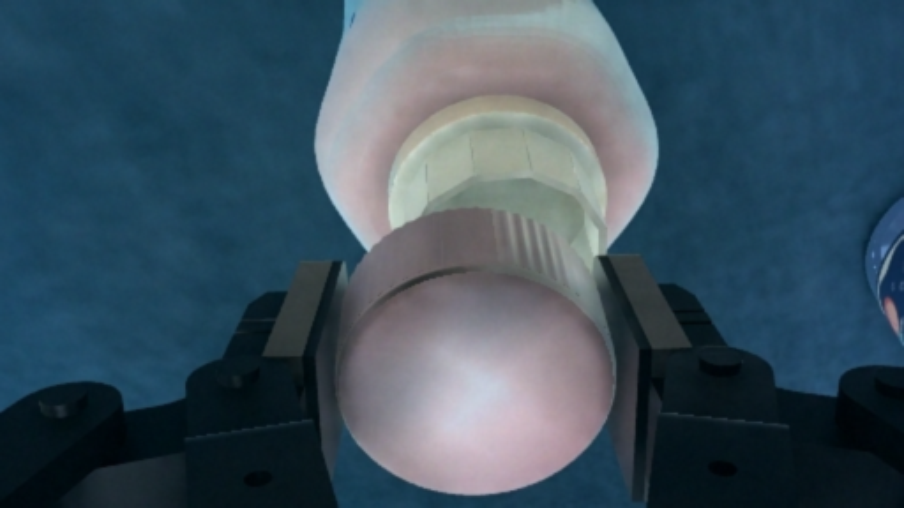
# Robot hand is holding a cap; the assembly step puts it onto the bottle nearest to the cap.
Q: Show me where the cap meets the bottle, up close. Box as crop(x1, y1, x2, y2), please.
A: crop(150, 78, 580, 508)
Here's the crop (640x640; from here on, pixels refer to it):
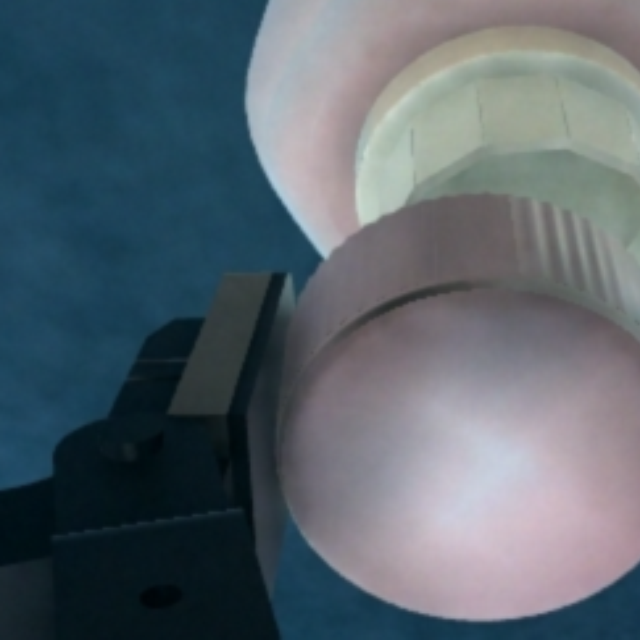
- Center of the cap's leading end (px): (478, 364)
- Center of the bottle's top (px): (531, 269)
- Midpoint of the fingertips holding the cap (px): (479, 373)
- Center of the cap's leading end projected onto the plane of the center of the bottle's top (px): (469, 279)
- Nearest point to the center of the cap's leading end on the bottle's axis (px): (545, 353)
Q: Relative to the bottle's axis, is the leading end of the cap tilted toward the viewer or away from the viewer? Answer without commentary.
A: Away
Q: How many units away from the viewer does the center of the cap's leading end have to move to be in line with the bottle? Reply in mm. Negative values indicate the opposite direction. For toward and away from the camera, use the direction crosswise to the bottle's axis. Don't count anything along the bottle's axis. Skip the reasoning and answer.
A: -0.2
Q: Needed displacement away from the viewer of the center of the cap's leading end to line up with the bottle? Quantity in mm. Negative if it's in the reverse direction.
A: -0.2
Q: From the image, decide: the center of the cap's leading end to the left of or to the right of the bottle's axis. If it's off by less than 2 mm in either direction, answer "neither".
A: Left
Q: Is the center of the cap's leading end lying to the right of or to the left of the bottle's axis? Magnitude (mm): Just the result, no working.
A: Left, 7.1 mm
